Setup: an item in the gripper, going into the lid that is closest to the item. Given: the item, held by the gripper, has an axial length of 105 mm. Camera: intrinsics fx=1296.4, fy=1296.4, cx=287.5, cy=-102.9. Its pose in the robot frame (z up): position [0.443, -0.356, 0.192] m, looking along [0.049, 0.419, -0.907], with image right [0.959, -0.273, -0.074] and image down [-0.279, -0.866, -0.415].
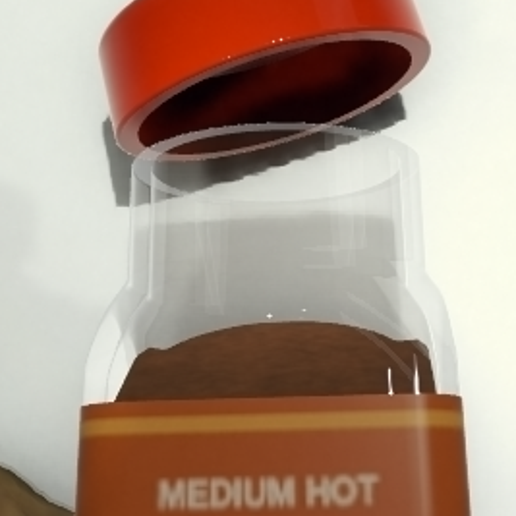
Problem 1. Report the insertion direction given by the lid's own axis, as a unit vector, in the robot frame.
[0.00, 1.00, 0.00]
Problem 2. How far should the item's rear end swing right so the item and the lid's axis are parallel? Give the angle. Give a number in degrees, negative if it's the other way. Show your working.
Leading end at (276, 166)
30 mm back along its center line: (279, 409)
If it were straight, that would be at (342, 400)
The difference has a component of 62.7 px left
At about 8.25 px/mm, that's 62.7 / 8.25 = 7.6 mm
Its rear end leans asin(7.6 / 30) = 15° that way, so its leading end points right
So: 15
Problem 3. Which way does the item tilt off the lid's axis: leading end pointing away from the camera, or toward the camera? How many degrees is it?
Away, 3°
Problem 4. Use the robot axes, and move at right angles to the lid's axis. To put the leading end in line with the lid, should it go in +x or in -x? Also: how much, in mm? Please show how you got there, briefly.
Move right ≈ 2.5 mm, along [1.00, 0.00, -0.01]
Move away from the camera ≈ 0.4 mm, along [-0.01, 0.00, -1.00]
x: 2.5 × 1.0 + 0.4 × -0.01 = 2.5 mm
So: +x, 2.5 mm
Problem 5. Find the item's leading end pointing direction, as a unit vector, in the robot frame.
[0.25, 0.97, -0.05]
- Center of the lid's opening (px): (276, 99)
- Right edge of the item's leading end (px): (421, 160)
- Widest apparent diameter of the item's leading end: 288 px
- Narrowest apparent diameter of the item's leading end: 80 px
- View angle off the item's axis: 74°
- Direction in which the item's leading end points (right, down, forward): [-0.02, -0.89, 0.46]
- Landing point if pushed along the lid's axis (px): (258, 103)
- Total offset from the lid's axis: 2.5 mm
